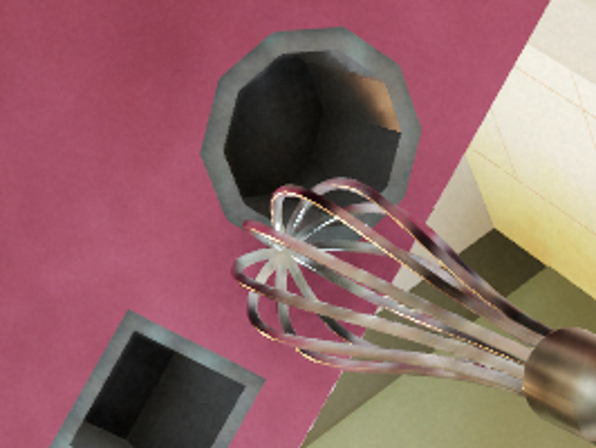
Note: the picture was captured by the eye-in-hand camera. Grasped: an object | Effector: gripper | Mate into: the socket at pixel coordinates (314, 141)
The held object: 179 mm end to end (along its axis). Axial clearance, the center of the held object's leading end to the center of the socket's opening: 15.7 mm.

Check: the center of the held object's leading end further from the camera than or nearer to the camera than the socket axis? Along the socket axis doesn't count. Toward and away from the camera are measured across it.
nearer
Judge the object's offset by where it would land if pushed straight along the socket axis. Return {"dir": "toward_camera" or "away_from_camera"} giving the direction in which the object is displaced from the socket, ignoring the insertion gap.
{"dir": "toward_camera"}
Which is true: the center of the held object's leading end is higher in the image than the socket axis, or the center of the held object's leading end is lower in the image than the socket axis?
lower
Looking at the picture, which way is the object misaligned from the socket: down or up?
Down
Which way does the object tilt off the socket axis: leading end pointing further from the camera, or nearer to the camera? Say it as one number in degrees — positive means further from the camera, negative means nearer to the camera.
-5
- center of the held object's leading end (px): (283, 248)
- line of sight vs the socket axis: 22°
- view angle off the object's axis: 27°
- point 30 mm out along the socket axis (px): (418, 175)
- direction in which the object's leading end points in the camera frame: [-0.61, -0.27, 0.75]
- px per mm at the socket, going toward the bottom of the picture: 8.4
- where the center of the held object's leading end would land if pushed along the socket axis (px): (236, 225)
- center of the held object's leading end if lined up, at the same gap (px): (365, 158)
